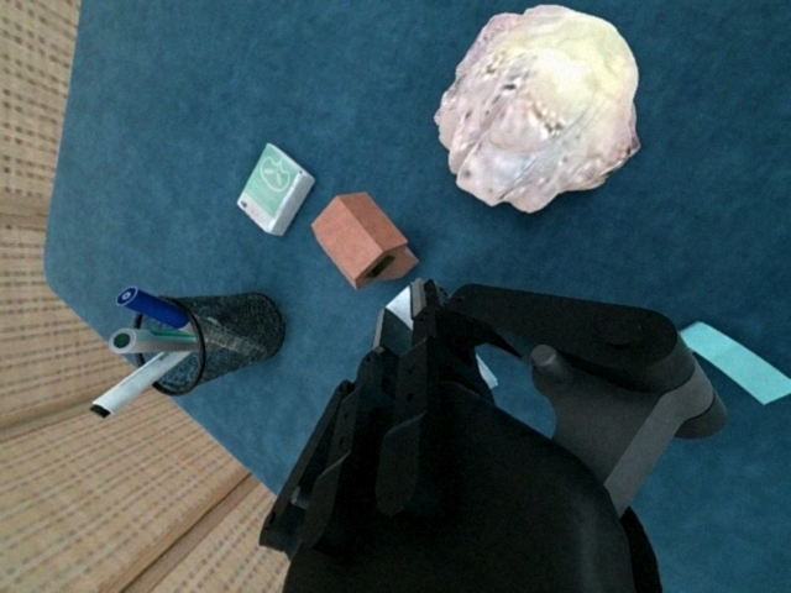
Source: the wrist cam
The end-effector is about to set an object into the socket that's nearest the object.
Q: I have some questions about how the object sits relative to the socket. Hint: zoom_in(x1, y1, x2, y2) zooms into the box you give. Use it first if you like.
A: zoom_in(310, 220, 440, 350)
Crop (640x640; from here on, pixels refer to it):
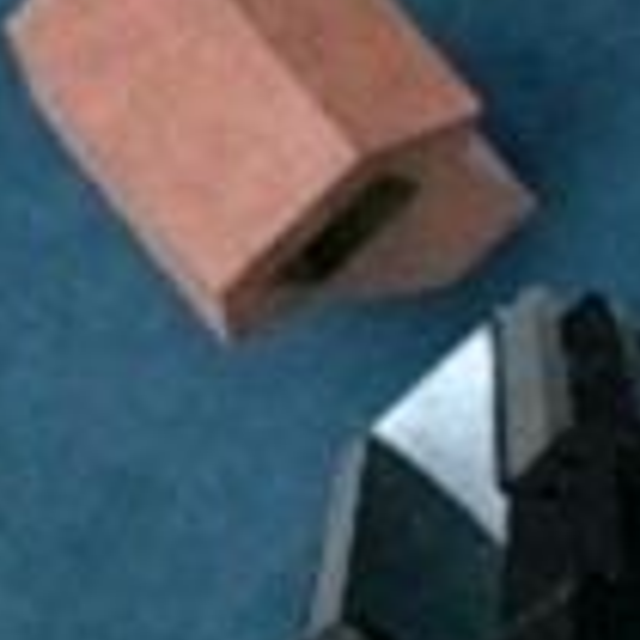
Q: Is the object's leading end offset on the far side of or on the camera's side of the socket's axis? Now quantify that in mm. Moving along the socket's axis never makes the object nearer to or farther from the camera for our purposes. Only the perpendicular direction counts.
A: Hard to tell from this view: somewhere between 12 mm to the camera's side and 1 mm to the far side. I'd look again from closer, or from another side.
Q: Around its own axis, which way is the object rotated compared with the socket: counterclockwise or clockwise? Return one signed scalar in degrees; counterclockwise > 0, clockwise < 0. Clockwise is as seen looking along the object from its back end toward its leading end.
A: 6
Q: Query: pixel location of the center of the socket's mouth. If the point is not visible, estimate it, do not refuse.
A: (350, 233)
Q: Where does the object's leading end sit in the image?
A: (449, 354)
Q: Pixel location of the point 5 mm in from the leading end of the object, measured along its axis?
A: (475, 385)
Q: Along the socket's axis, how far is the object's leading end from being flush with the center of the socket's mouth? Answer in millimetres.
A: 22 mm
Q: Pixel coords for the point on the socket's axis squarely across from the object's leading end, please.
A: (455, 361)
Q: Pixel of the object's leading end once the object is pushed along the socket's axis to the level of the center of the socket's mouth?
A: (338, 218)
